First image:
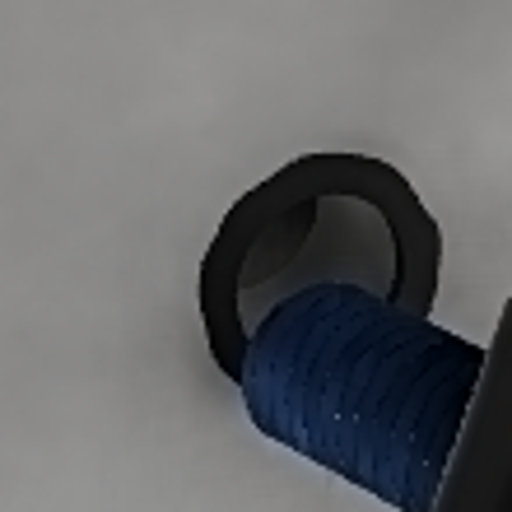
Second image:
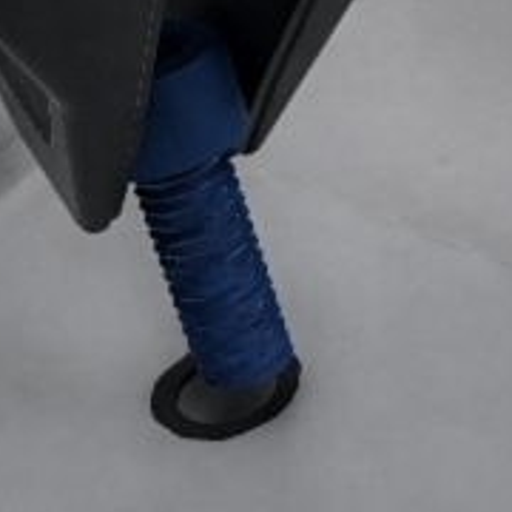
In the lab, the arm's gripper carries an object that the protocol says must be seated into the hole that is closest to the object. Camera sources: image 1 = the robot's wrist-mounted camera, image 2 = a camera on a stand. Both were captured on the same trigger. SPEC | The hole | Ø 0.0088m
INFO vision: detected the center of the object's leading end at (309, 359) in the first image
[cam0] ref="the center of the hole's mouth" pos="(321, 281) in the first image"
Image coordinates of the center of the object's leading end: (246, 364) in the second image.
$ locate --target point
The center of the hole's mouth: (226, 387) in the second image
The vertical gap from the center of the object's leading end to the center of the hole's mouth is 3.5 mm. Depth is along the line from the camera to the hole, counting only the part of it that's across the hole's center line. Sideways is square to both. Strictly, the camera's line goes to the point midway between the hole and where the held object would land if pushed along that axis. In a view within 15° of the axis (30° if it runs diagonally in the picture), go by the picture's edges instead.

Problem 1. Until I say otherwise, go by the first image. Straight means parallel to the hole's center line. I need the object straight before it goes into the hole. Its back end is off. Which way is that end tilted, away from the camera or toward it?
Away from the camera.
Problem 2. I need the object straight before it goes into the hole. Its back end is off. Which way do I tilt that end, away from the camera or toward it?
Toward the camera.
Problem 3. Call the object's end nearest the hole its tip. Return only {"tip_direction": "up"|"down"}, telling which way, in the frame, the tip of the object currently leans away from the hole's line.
{"tip_direction": "down"}
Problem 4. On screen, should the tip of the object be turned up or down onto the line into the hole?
up
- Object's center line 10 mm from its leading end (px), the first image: (442, 426)
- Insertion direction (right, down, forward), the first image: [-0.38, -0.26, 0.89]
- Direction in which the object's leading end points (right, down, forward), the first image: [-0.57, -0.19, 0.80]
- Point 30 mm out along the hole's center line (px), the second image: (136, 96)
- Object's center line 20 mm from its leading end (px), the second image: (171, 149)
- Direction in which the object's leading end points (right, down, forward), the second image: [0.31, 0.83, 0.46]
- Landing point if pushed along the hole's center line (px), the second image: (256, 396)
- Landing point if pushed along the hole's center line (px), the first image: (279, 331)
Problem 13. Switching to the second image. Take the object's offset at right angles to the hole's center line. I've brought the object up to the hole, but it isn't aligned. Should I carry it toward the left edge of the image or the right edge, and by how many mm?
The left edge, 2.2 mm
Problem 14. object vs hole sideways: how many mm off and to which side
2.2 mm, right
